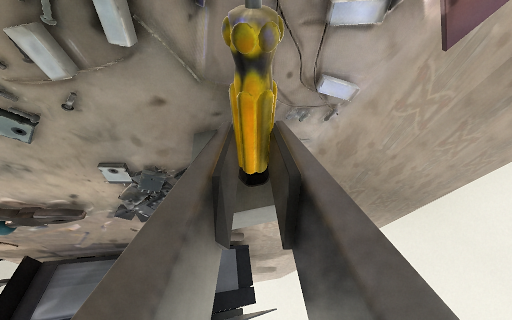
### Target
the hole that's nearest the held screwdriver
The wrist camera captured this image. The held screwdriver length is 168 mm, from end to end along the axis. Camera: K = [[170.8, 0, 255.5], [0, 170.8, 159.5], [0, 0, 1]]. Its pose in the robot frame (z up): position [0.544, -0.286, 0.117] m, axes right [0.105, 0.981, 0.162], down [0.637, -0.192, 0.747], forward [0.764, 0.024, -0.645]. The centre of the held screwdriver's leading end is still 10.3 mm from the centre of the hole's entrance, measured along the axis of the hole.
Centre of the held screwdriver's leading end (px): (253, 164)
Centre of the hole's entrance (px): (254, 171)
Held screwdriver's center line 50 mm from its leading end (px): (253, 81)
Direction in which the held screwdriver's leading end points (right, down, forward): [-0.01, 0.63, 0.77]
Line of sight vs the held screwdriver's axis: 38°
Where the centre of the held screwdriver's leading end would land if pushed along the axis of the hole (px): (255, 173)

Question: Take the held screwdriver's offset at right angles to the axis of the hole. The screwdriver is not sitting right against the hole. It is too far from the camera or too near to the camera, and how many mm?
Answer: Too near to the camera, by 2 mm.

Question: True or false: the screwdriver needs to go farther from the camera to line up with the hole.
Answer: True

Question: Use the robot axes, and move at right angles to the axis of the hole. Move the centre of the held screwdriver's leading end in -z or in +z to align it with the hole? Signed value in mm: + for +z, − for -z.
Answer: -2

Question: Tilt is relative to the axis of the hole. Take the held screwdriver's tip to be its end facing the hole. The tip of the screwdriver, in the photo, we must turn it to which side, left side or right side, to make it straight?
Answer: right

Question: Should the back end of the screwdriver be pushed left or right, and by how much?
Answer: Left, 6°

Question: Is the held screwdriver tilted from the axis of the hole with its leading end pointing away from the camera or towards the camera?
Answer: Away

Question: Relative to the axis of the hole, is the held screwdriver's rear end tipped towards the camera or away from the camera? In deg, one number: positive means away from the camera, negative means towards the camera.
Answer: -2

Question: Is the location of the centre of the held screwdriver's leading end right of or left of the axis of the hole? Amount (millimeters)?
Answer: 0 mm

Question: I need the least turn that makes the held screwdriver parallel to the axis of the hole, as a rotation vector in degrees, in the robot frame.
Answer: [0, -2, 6]

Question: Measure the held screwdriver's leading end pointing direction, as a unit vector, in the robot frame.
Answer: [0.99, -0.11, -0.03]

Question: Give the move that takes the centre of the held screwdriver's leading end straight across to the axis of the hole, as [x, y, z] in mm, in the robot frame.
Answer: [0.0, -0.2, -1.7]
